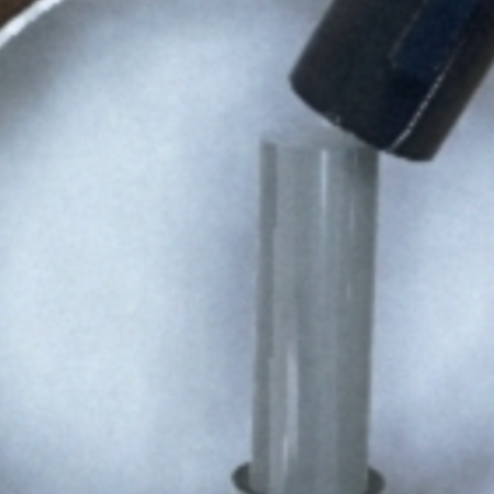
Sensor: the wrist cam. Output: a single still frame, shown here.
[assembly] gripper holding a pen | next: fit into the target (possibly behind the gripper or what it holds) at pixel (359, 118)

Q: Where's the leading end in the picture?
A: (319, 137)
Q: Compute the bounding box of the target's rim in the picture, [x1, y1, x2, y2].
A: [297, 81, 420, 157]
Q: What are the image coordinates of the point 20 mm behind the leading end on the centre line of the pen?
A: (311, 397)
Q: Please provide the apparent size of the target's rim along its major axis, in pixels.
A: 141 px
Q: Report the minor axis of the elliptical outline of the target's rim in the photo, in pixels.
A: 31 px
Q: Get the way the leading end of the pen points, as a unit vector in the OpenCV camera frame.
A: [0.01, -0.97, -0.25]
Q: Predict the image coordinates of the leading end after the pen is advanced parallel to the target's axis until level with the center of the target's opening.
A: (337, 107)
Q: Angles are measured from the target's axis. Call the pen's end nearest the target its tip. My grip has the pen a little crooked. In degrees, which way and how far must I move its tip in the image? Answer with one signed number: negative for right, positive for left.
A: -28°
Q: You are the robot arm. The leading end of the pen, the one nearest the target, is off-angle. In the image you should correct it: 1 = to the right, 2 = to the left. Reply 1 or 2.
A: 1
